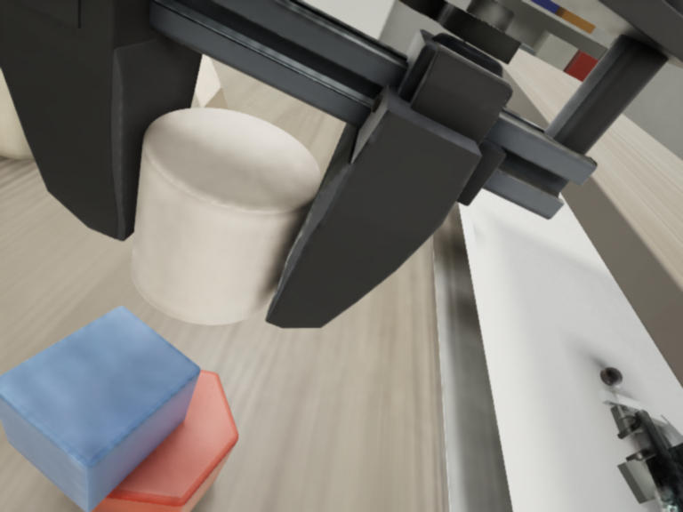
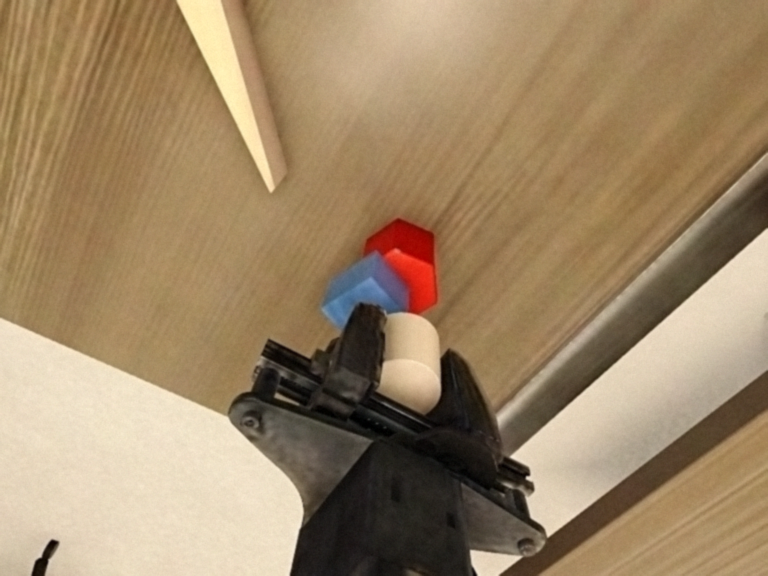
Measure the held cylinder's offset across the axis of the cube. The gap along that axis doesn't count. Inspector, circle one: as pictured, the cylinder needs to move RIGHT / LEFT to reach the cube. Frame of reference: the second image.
Left
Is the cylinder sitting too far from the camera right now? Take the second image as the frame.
No
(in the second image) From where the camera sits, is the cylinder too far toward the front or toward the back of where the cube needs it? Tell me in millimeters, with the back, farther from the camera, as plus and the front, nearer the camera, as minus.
-8 mm
